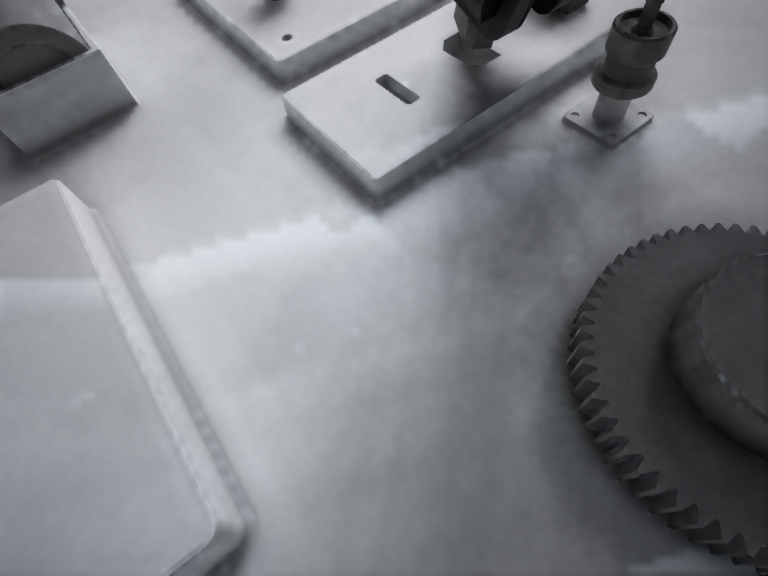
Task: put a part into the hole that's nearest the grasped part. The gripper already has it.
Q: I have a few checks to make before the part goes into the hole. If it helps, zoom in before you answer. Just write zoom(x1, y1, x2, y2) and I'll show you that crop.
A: zoom(440, 0, 560, 120)
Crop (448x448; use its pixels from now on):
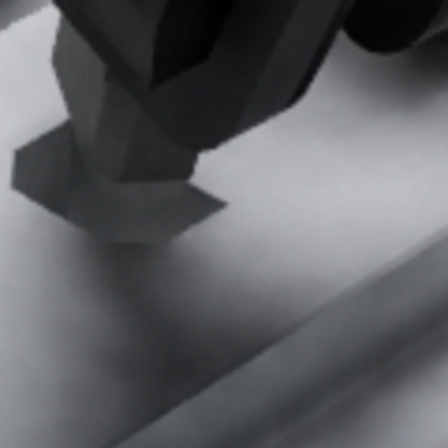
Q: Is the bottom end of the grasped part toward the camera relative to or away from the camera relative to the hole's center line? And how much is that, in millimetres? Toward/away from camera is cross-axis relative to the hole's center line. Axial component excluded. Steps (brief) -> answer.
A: Bottom at (116, 110), hole at (101, 185)
Gap along the axis ≈ 4.9 mm
Pushed straight in, it lands at (113, 170)
Its miss has a component of 14.3 px away from the camera
Scale that way ≈ 7.03 px/mm
Offset = 14.3 / 7.03 = 2.0 mm
Answer: away, 2.0 mm
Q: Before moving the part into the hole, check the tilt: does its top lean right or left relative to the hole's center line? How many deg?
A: right, 11°
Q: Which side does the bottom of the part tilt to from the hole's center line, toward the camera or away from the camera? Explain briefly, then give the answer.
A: If it were straight, the part would be seen about 61° from end-on
It's seen about 55° from end-on
Its top leans 61 - 55 = 6° toward the camera, so its bottom points away from the camera
Answer: away
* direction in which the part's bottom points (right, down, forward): [-0.06, 0.38, 0.92]
